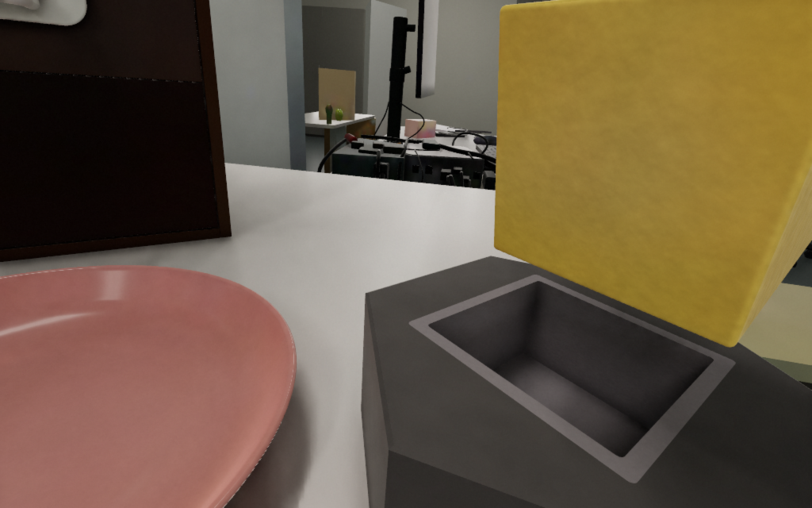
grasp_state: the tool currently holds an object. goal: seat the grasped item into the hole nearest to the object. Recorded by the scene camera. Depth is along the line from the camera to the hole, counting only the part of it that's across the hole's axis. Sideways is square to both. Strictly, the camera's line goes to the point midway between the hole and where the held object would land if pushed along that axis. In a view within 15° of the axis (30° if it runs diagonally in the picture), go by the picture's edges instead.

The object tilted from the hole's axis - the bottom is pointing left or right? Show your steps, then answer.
Bottom at (644, 245)
50 mm back along its center line: (690, 48)
If it were straight, that would be at (705, 48)
The difference has a component of 17.1 px left
At about 5.15 px/mm, that's 17.1 / 5.15 = 3.3 mm
Its rear end leans asin(3.3 / 50) = 4° that way, so its bottom points right
So: Right

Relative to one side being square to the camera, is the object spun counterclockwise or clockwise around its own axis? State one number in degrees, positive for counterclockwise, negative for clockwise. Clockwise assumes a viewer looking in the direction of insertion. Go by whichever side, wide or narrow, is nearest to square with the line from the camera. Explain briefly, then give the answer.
Across its bottom, its midline runs from (550, 216) to (778, 288)
Square to the camera, that would run from (537, 227) to (781, 269)
So it's rolled about 19° clockwise
So: -19

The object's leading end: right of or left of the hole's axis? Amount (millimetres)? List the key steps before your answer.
Bottom at (644, 245), hole at (567, 341)
Gap along the axis ≈ 36.0 mm
Pushed straight in, it lands at (610, 352)
Its miss has a component of 45.0 px right
Scale that way ≈ 3.49 px/mm
Offset = 45.0 / 3.49 = 12.9 mm
So: Right, 12.9 mm

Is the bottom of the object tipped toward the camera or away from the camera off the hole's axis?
Away
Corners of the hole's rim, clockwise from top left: (426, 325), (538, 280), (714, 359), (622, 459)
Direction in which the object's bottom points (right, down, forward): [0.08, 0.86, 0.50]
